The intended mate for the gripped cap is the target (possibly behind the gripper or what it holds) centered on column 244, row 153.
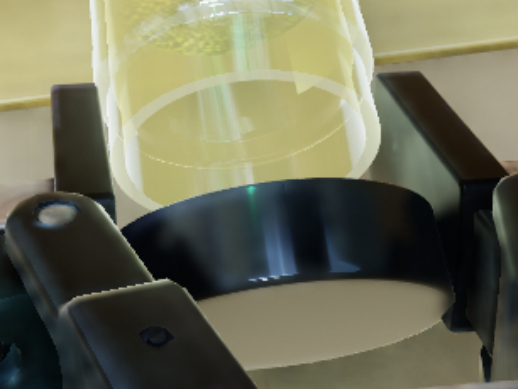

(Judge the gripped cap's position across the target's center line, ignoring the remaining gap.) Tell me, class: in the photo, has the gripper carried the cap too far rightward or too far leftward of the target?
It has carried it too far rightward.

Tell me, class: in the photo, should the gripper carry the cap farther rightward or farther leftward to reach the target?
It should carry it farther leftward.

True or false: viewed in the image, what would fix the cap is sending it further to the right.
False

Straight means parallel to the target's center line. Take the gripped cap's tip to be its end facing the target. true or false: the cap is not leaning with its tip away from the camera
true

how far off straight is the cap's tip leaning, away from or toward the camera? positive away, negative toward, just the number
-11°

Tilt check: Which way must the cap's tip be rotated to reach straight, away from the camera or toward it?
The tip must be rotated 11° away from the camera.
